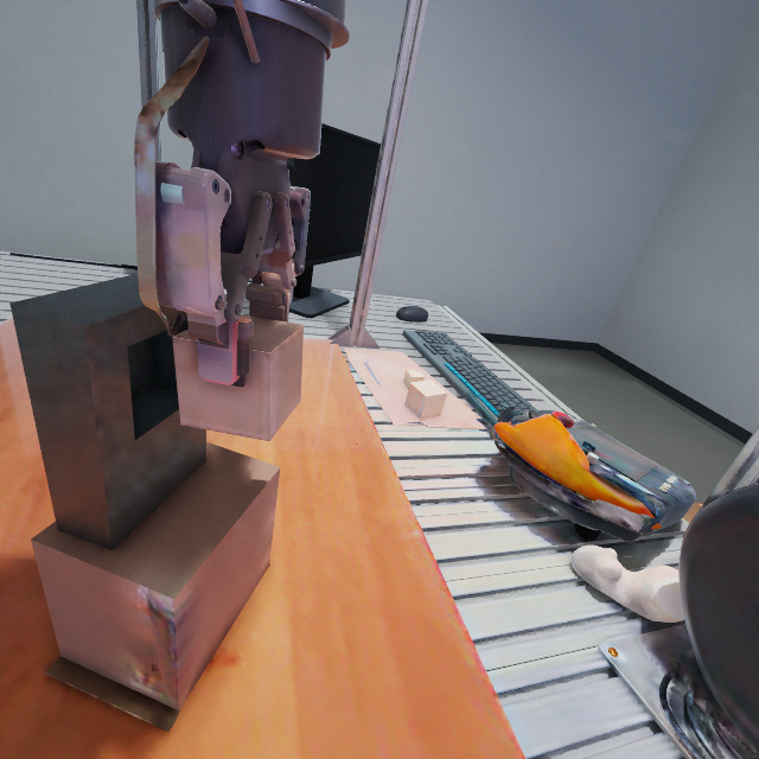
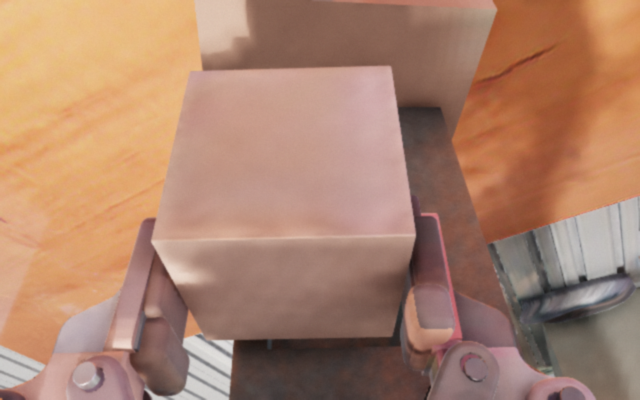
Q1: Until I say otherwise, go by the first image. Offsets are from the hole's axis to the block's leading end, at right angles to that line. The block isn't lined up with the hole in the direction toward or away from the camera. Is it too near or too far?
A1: Too far
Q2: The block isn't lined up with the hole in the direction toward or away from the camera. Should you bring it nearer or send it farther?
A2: Nearer
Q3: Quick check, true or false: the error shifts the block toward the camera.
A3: False
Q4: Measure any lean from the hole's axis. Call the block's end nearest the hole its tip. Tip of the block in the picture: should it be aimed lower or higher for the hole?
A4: higher
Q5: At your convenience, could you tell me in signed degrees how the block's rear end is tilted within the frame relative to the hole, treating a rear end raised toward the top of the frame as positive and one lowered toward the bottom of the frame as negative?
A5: +7°
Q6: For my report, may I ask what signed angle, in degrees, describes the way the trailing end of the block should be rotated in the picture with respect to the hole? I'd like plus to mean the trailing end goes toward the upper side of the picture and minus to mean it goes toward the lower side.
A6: -7°
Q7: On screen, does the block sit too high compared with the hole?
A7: Yes
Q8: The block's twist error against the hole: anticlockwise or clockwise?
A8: The twist error is clockwise.
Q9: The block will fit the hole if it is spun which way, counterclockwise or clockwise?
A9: counterclockwise
